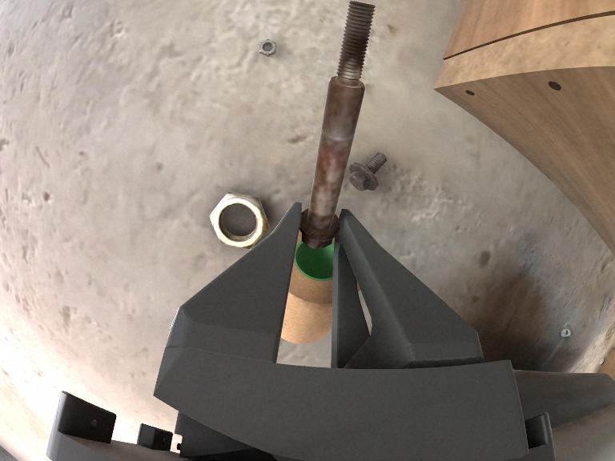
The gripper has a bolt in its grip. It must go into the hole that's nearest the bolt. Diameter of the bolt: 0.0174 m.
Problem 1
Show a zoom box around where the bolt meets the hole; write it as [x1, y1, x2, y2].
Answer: [210, 100, 430, 320]
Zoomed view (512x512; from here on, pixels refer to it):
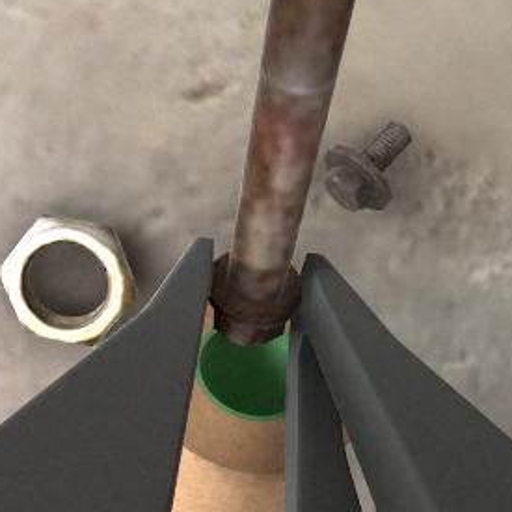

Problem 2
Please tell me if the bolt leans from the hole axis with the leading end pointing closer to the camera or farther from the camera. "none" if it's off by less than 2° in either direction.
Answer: none

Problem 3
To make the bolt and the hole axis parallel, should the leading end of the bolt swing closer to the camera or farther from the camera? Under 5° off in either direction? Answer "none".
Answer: none

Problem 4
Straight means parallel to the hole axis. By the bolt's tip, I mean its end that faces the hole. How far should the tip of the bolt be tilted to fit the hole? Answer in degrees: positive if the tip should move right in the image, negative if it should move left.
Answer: -4°

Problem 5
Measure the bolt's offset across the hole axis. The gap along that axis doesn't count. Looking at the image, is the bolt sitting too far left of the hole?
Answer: Yes

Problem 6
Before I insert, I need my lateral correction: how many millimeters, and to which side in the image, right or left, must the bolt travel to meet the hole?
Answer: 4.4 mm, right

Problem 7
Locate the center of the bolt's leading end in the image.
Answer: x=247, y=319

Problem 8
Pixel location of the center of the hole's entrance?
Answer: x=254, y=367

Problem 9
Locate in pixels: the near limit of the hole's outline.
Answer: x=239, y=412

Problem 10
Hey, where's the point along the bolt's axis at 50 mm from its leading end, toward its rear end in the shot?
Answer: x=295, y=86

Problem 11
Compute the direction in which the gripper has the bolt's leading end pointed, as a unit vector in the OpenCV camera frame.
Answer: [-0.10, 0.63, 0.77]

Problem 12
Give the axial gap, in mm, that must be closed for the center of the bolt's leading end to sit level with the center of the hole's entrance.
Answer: 14.1 mm

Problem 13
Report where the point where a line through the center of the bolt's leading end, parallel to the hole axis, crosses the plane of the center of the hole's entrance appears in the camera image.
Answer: x=234, y=361
